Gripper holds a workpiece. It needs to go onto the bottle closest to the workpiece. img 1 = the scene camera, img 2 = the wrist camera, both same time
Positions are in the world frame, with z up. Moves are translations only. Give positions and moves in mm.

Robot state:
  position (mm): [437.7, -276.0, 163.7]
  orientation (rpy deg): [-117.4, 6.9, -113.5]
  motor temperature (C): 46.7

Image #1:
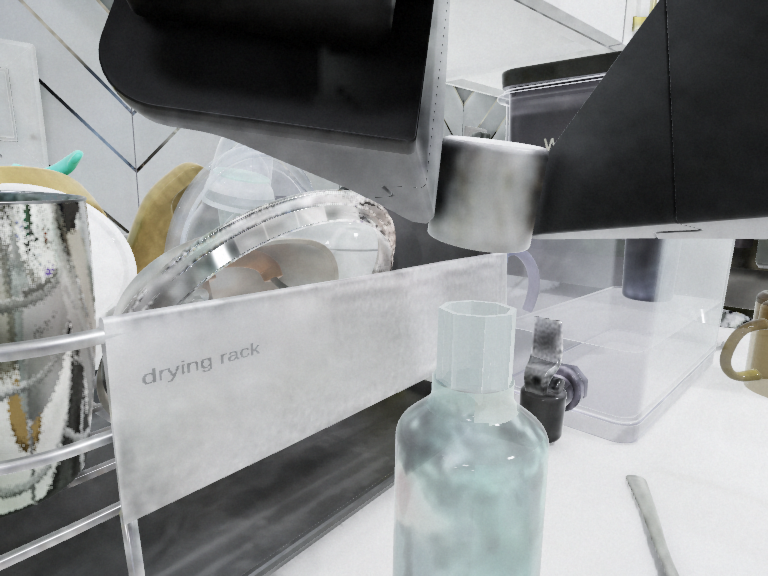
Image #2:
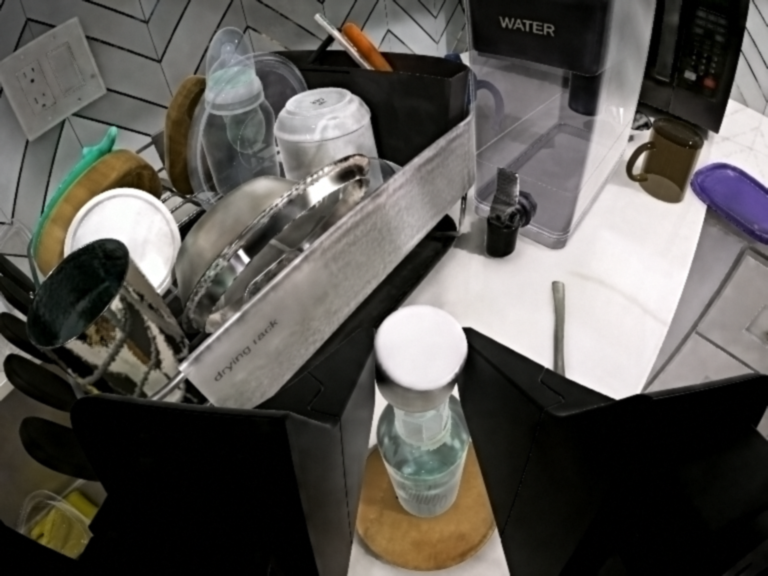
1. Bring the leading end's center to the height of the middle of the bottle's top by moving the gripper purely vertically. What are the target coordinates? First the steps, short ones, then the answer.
Now at [437.7, -276.0, 163.7]
Move by [0.0, 0.0, -16.1]
x: 437.7 + 0.0 = 437.7
y: -276.0 + 0.0 = -276.0
z: 163.7 - 16.1 = 147.6
Answer: [437.7, -276.0, 147.6]
